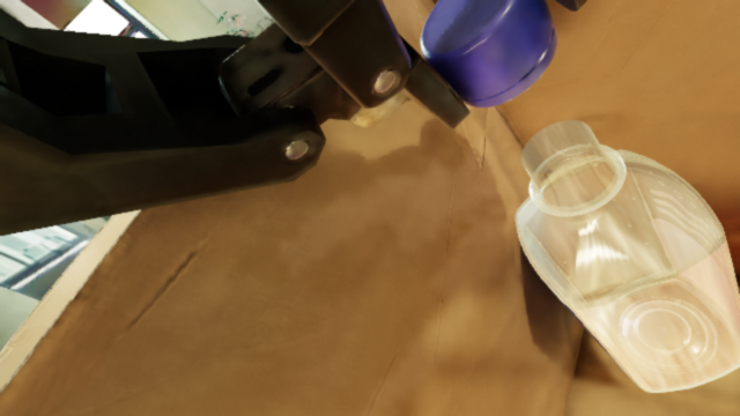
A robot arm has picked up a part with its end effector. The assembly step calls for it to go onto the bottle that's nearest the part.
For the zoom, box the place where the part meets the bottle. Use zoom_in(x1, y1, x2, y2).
zoom_in(380, 0, 700, 320)
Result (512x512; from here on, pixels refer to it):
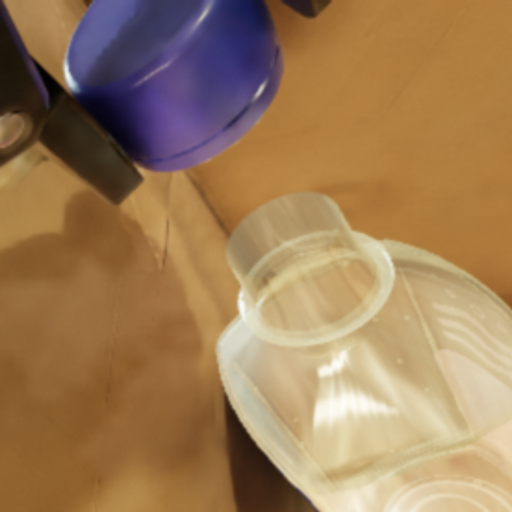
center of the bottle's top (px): [279, 233]
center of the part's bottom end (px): [197, 101]
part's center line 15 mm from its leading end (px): [155, 44]
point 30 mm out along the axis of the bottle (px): [218, 129]
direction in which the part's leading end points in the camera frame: [0.68, 0.37, 0.63]
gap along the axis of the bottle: 36.9 mm
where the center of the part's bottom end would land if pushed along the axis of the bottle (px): [276, 233]
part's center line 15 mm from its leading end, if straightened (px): [156, 32]
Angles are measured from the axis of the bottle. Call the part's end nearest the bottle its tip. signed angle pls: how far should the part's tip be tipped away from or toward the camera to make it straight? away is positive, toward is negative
-11°
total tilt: 12 deg
